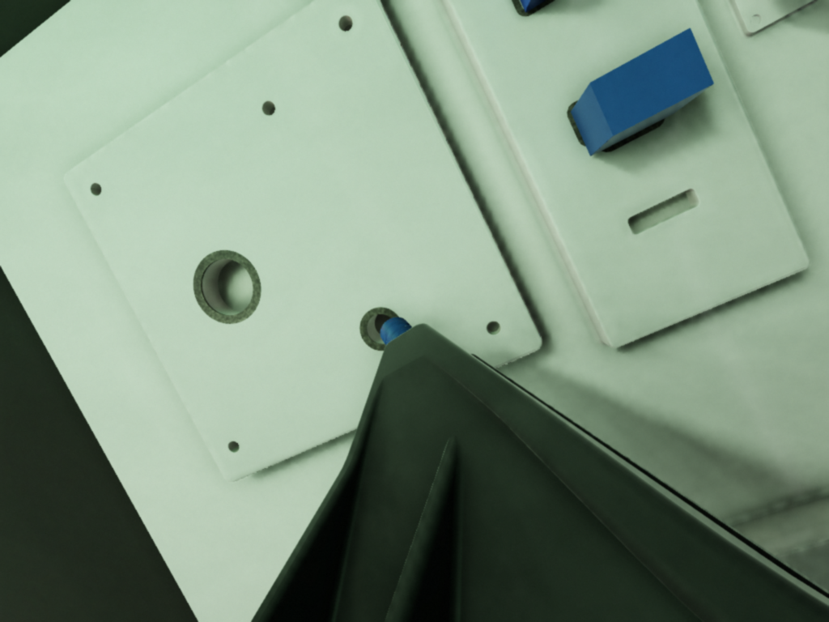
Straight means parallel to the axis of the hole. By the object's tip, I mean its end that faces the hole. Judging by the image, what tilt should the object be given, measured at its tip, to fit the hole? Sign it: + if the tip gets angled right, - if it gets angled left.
28.3°

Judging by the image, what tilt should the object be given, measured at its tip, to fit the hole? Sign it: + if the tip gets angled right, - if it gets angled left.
28.3°

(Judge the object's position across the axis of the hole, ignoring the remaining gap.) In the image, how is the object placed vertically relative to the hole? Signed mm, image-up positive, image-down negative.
+1.2 mm

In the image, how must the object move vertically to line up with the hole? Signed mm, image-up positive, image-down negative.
-1.2 mm

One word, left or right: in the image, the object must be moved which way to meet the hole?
left

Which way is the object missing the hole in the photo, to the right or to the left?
It's missing it to the right.

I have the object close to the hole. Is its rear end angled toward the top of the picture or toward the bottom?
Bottom
